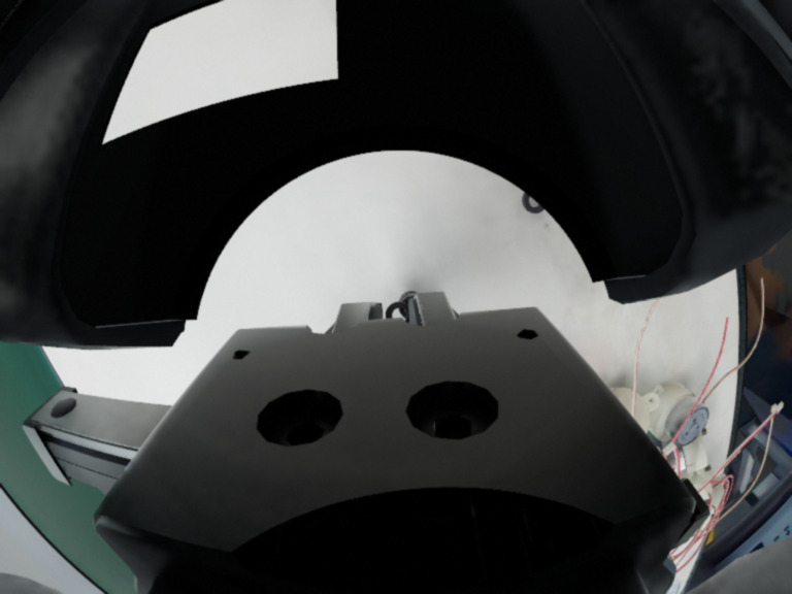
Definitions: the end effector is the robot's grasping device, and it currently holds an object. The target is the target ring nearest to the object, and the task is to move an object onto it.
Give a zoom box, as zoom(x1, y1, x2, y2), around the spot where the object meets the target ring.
zoom(340, 270, 450, 380)
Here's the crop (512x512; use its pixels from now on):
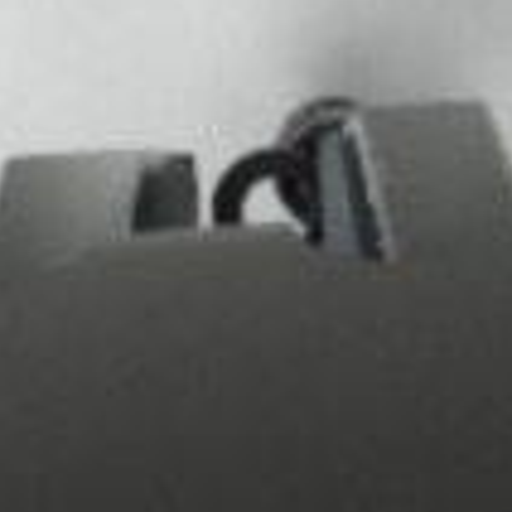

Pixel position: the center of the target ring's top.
(342, 181)

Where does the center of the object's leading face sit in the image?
(277, 211)

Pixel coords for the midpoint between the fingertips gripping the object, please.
(274, 175)

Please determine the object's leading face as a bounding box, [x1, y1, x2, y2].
[212, 146, 342, 276]

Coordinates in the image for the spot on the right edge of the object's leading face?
(342, 206)

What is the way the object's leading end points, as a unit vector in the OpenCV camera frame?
[0.03, 0.00, 1.00]

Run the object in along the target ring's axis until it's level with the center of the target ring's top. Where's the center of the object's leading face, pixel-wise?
(277, 197)

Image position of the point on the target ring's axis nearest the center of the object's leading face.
(344, 195)

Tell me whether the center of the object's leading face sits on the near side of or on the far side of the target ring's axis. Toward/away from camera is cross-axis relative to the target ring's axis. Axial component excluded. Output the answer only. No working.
far side

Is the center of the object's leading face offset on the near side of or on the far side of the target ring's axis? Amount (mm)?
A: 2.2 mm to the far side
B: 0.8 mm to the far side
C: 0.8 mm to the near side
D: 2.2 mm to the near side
B

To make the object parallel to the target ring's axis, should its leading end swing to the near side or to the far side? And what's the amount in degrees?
Unclear from this view: somewhere between 31.0° to the near side and 3.0° to the near side. A closer look or another angle would help.
